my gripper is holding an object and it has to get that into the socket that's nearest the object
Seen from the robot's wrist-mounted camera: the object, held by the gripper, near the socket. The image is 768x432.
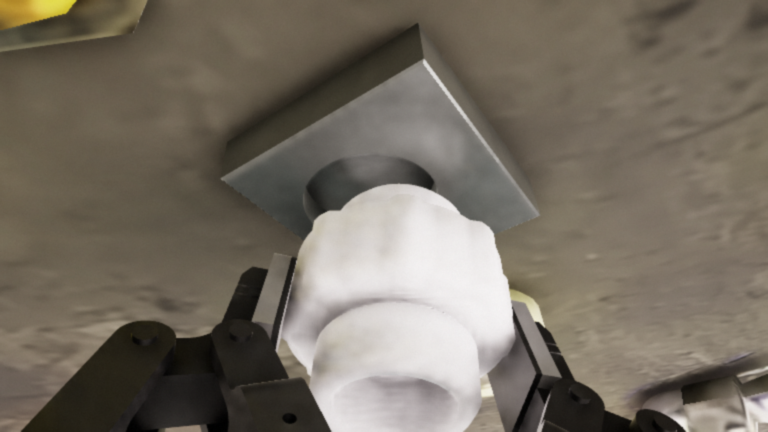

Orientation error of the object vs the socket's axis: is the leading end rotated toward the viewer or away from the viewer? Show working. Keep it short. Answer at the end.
Leading end at (399, 230)
50 mm back along its center line: (395, 359)
If it were straight, that would be at (411, 372)
The difference has a component of 11.7 px toward the viewer
At about 1.64 px/mm, that's 11.7 / 1.64 = 7.1 mm
Its back end leans asin(7.1 / 50) = 8° that way, so its leading end points away from the viewer
Answer: Away
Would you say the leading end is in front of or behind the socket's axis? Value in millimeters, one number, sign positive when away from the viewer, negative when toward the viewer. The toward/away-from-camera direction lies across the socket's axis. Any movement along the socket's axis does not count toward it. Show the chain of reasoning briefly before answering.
Leading end at (399, 230), socket at (371, 202)
Gap along the axis ≈ 8.3 mm
Pushed straight in, it lands at (398, 211)
Its miss has a component of 10.2 px away from the viewer
Scale that way ≈ 1.95 px/mm
Offset = 10.2 / 1.95 = 5.2 mm
Answer: 5.2
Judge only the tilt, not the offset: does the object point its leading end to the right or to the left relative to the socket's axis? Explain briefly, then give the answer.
Leading end at (399, 230)
50 mm back along its center line: (395, 359)
If it were straight, that would be at (411, 372)
The difference has a component of 15.5 px to the left
At about 3.72 px/mm, that's 15.5 / 3.72 = 4.2 mm
Its back end leans asin(4.2 / 50) = 5° that way, so its leading end points to the right
Answer: Right
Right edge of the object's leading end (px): (462, 229)
